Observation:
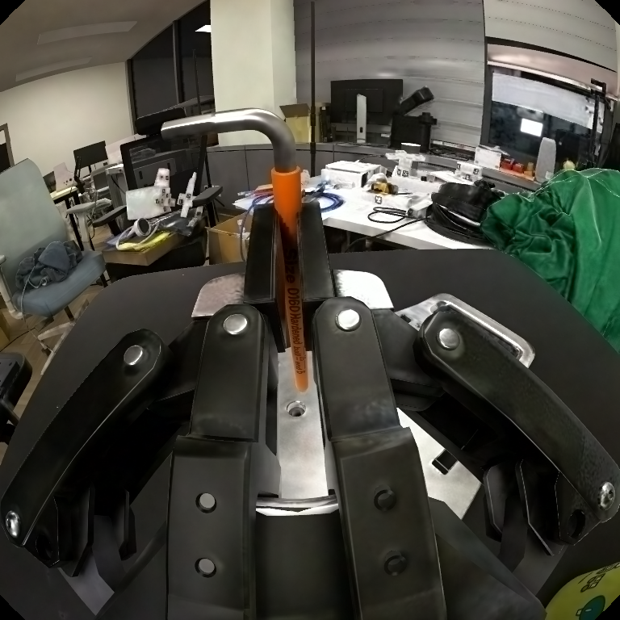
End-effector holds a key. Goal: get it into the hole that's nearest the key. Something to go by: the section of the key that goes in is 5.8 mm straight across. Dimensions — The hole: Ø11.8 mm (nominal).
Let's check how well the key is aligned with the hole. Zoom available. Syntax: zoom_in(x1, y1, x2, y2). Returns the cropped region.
zoom_in(260, 340, 360, 440)
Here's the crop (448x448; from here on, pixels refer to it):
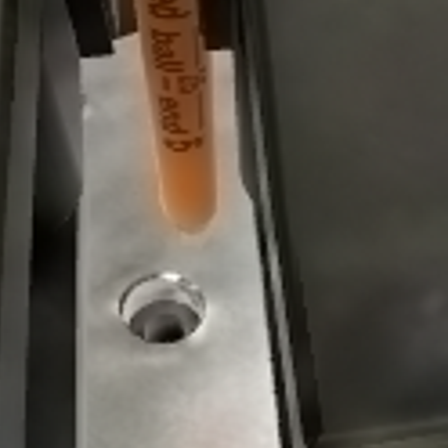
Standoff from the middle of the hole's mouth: 15.7 mm
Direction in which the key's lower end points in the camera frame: [0.02, 0.63, 0.78]
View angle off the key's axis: 23°
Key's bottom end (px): [193, 234]
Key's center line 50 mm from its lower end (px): [176, 55]
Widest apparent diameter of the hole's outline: 79 px
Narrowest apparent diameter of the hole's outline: 64 px
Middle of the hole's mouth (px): [162, 307]
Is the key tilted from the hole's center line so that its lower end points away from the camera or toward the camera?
Away
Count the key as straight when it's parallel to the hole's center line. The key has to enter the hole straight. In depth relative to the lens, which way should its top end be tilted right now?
Away from the lens
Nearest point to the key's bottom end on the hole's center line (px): [155, 246]
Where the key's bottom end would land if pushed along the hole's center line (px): [197, 296]
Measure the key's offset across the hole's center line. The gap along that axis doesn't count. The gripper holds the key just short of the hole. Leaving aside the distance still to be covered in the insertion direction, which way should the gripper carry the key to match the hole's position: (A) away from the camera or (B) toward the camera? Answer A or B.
B
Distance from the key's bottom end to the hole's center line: 5.7 mm
